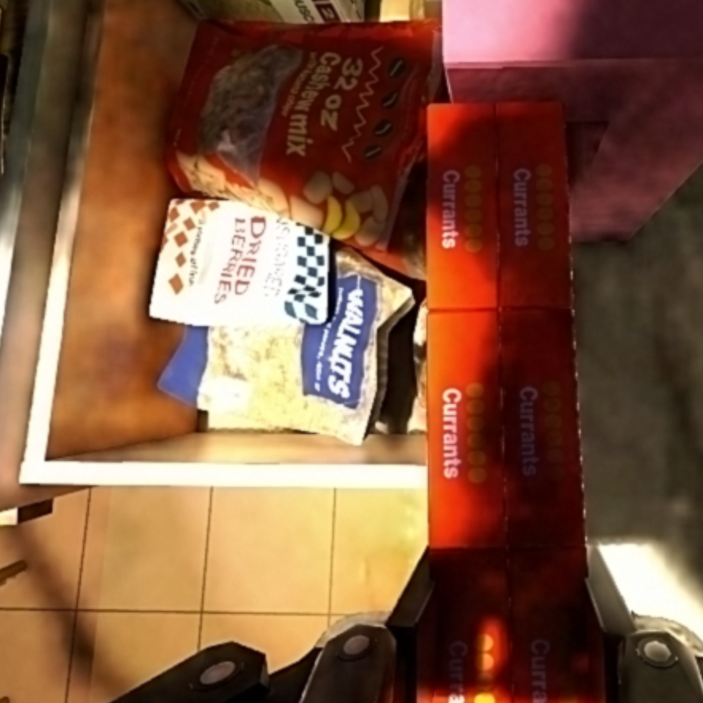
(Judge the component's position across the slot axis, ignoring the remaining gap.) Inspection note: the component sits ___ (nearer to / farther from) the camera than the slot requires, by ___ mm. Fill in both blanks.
Nearer to, 13.8 mm
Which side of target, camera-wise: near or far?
Near.
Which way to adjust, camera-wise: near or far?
Far.
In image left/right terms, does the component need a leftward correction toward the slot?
No
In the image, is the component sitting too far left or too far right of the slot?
Left
